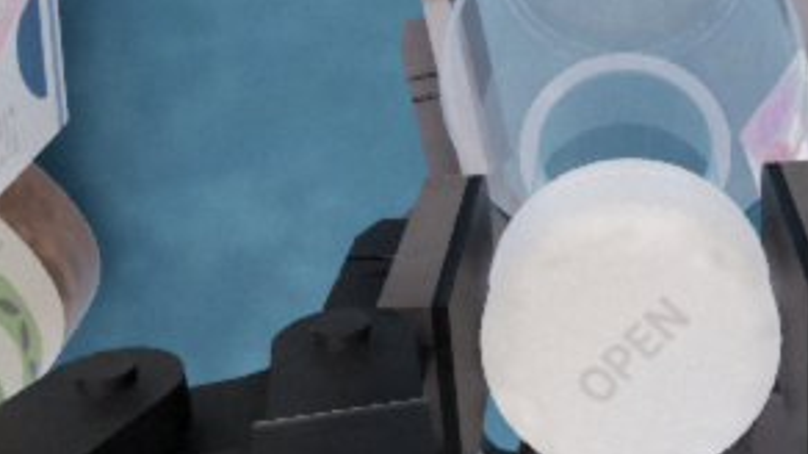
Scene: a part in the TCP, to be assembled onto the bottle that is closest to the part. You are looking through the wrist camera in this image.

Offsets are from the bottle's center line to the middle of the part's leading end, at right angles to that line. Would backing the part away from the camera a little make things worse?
Yes
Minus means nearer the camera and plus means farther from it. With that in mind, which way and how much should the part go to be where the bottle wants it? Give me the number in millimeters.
-2.8 mm
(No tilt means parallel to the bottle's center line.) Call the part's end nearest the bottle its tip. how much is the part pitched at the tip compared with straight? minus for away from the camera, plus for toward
-7°
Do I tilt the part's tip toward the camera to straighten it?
Yes.
